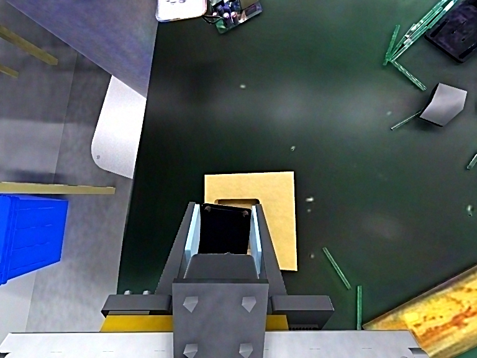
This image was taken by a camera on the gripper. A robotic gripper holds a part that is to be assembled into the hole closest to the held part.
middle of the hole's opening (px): (236, 225)
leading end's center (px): (223, 233)
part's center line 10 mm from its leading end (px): (223, 237)
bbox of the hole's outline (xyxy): [214, 198, 260, 253]
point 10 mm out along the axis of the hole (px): (233, 226)

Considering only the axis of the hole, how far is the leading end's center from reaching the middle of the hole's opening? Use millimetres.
Hard to tell from this far: about 19 to 38 mm. A closer look would help.
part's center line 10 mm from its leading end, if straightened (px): (219, 236)
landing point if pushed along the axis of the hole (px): (232, 228)

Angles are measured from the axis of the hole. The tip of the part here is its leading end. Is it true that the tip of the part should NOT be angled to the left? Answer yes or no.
yes

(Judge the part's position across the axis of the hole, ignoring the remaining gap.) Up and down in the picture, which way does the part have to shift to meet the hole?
Up

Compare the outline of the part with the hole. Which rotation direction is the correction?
Counterclockwise

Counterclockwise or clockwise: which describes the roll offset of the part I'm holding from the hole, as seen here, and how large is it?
Clockwise, 9°.

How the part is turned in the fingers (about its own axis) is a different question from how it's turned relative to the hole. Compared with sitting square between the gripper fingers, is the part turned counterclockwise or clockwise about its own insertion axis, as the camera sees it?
Clockwise
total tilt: 15 deg
